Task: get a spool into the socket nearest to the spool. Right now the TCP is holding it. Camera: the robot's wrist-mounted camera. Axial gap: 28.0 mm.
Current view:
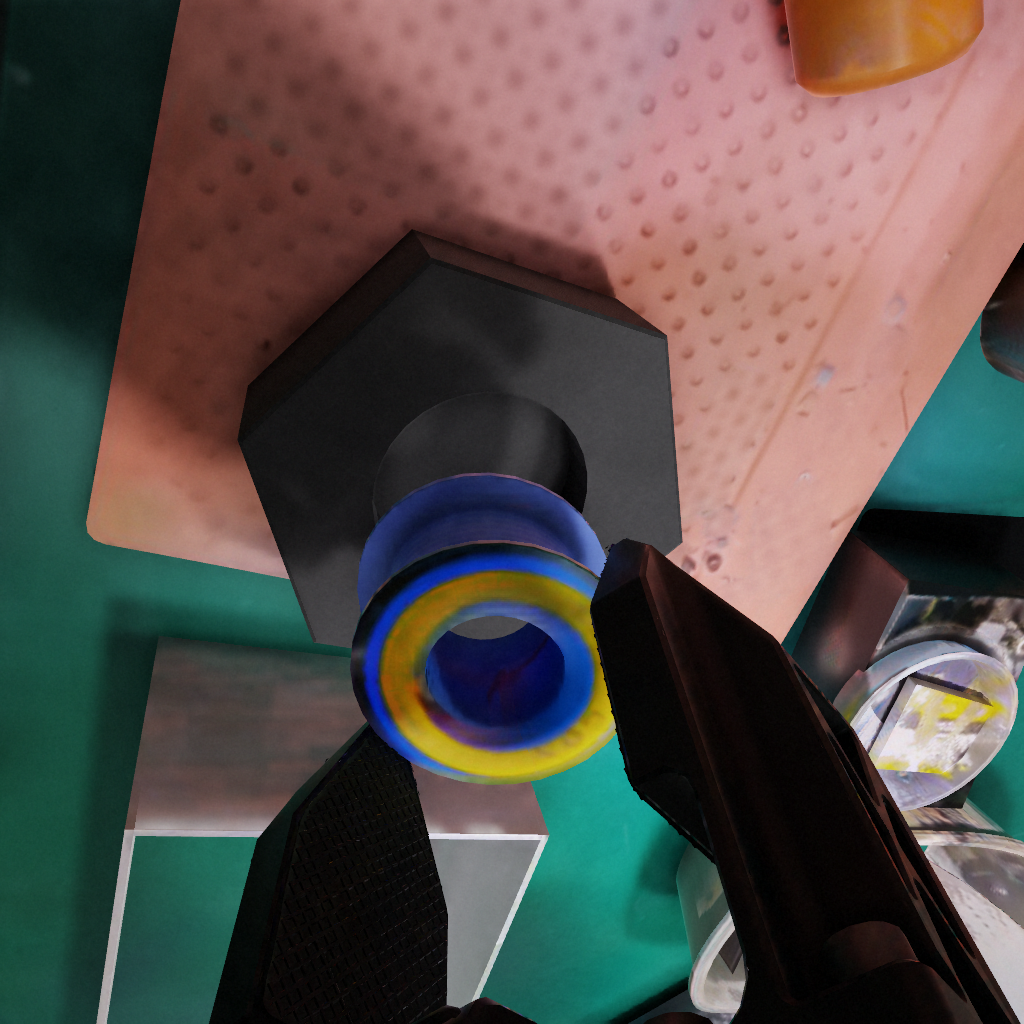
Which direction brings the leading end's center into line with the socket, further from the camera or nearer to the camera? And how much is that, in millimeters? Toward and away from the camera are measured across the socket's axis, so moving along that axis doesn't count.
Nearer, 1.3 mm

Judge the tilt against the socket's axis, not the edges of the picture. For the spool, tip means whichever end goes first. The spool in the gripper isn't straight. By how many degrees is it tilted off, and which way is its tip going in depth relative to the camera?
5°, tip away from the camera

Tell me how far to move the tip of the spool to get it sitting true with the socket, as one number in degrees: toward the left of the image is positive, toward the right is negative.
12°

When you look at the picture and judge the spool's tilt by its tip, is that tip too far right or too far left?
The tip is too far right.

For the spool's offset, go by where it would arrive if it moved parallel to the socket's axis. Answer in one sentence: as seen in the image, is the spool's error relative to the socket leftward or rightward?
Its error is leftward.
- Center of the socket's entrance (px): (482, 497)
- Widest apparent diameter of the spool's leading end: 251 px
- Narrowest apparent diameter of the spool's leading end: 215 px
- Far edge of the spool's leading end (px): (518, 686)
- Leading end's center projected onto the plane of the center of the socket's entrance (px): (457, 512)
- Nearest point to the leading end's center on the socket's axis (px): (512, 571)
